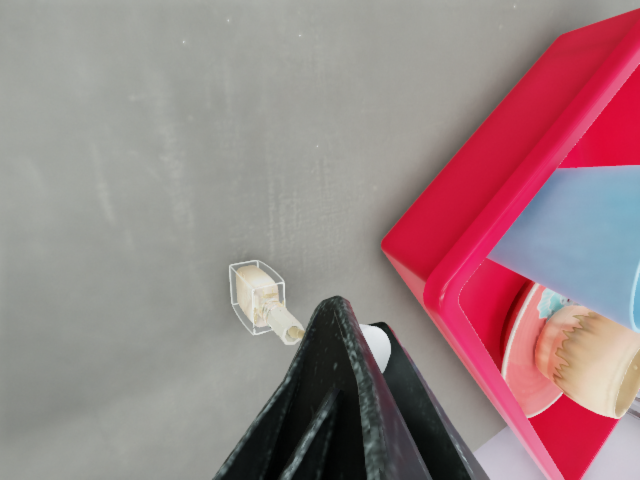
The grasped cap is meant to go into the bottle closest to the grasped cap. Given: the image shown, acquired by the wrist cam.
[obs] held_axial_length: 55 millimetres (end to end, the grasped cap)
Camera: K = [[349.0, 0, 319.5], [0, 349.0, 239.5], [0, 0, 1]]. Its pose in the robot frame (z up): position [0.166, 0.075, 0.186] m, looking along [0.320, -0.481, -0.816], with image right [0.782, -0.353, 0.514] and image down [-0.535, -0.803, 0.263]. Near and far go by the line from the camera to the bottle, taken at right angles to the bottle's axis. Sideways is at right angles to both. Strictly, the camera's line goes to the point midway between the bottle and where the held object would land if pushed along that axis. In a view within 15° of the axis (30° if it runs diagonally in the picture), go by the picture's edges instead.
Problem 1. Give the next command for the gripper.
Swing the grasped cap's back end 14 degrees left and 17 degrees to the far side, pivoting on its leading end. Shift the grasped cap 5.9 mm to the far side. Then push it straight in.

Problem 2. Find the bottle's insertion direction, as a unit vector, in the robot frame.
[0.00, 0.00, -1.00]

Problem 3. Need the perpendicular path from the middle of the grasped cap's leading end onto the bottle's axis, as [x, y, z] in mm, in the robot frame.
[1.2, -5.7, 0.0]

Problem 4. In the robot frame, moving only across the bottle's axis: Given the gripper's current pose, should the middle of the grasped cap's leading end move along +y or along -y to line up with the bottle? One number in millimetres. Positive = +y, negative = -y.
-5.7

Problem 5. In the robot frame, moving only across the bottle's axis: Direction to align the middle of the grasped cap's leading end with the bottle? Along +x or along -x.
+x
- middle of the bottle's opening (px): (293, 334)
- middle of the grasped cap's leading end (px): (289, 331)
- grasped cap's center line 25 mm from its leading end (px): (320, 339)
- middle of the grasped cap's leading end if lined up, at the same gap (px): (297, 338)
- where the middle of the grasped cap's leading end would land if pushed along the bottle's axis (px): (285, 326)
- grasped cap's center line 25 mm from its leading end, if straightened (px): (320, 363)
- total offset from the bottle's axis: 5.9 mm
